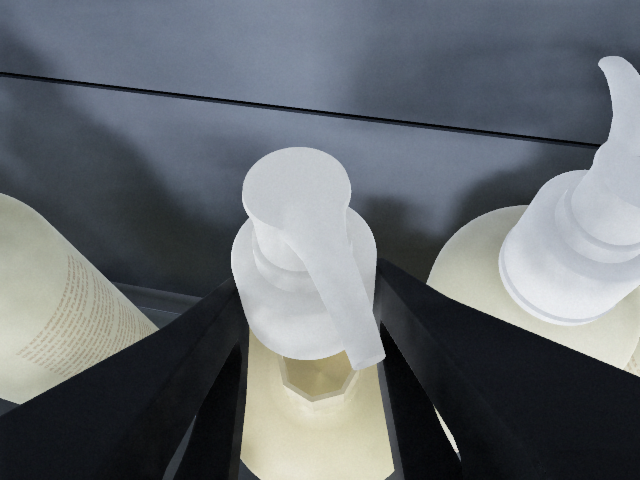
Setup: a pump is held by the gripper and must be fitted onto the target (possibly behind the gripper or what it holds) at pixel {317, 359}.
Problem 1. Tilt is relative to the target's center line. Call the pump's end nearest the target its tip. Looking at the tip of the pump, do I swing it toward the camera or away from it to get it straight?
Away
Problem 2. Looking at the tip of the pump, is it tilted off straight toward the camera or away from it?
Toward
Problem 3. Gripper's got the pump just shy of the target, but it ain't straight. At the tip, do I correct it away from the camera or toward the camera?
Away
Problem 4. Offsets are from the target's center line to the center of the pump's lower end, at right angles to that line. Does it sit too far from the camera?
Yes.
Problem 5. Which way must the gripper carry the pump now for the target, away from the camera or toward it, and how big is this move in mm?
Toward the camera, 4.7 mm.
